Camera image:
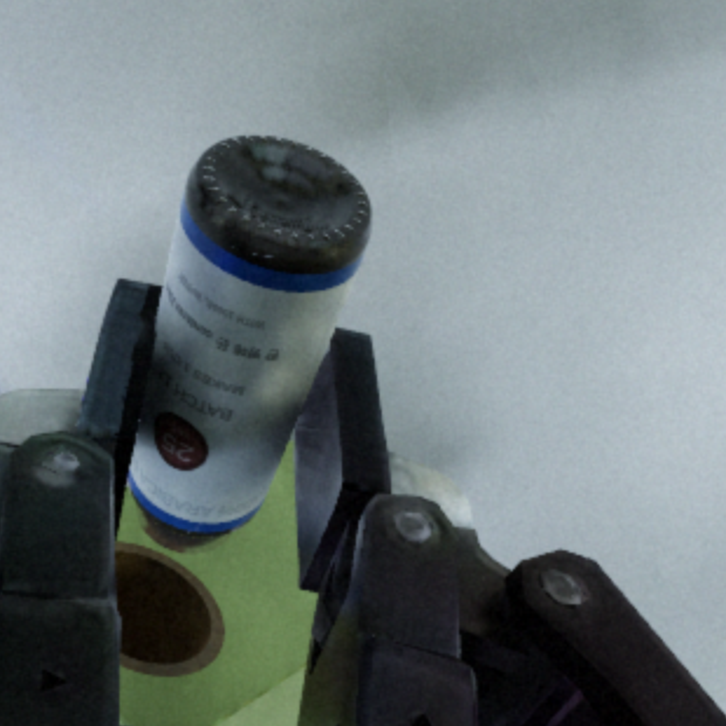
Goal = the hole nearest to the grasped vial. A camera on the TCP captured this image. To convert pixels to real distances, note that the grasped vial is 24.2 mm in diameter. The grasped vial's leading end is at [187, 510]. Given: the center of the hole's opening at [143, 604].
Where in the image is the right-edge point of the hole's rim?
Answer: [208, 640]
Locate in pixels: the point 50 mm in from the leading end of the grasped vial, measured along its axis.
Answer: [249, 306]
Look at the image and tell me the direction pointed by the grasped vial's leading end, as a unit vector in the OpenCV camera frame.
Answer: [-0.26, 0.63, 0.73]
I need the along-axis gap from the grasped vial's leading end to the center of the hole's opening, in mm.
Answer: 23.9 mm
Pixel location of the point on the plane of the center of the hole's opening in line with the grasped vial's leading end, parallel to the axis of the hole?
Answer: [134, 602]
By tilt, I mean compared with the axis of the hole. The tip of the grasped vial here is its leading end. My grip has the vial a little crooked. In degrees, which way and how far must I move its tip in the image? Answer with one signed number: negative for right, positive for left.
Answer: 7°
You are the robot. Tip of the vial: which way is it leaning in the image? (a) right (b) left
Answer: a
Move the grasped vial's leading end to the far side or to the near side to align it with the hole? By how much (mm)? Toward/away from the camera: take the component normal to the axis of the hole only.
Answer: Far side, 0.7 mm
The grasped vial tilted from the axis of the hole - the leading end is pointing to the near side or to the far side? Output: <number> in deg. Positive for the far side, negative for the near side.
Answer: 22
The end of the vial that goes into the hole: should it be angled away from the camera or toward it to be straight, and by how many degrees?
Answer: Toward the camera, 22°
